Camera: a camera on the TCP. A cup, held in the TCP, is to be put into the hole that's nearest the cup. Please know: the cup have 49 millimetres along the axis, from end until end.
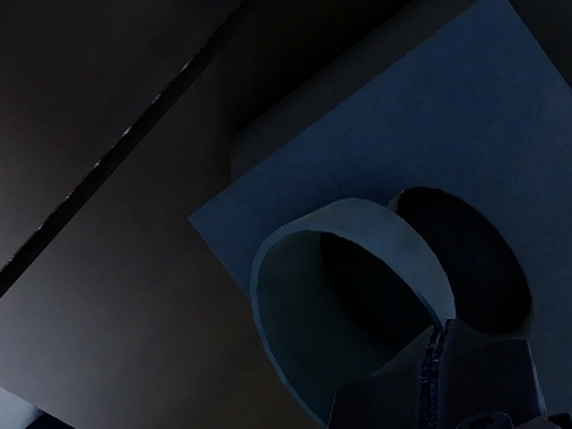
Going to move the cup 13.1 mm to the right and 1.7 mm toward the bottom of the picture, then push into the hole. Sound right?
Not yet. Tilt the cup's rear end 3° toward the top of the picture, pivoting on its leading end. Then make that move, and push it straight in.
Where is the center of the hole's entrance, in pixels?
(456, 277)
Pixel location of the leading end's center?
(387, 277)
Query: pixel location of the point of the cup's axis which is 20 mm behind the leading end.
(376, 303)
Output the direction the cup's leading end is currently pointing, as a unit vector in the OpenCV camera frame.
[0.02, -0.20, 0.98]
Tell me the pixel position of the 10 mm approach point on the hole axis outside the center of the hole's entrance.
(453, 287)
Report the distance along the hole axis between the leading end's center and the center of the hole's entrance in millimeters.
Hard to tell when looking along the axis: roughly 6 to 29 mm. A side view would help.
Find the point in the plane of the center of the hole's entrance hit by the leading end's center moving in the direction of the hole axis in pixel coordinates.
(392, 269)
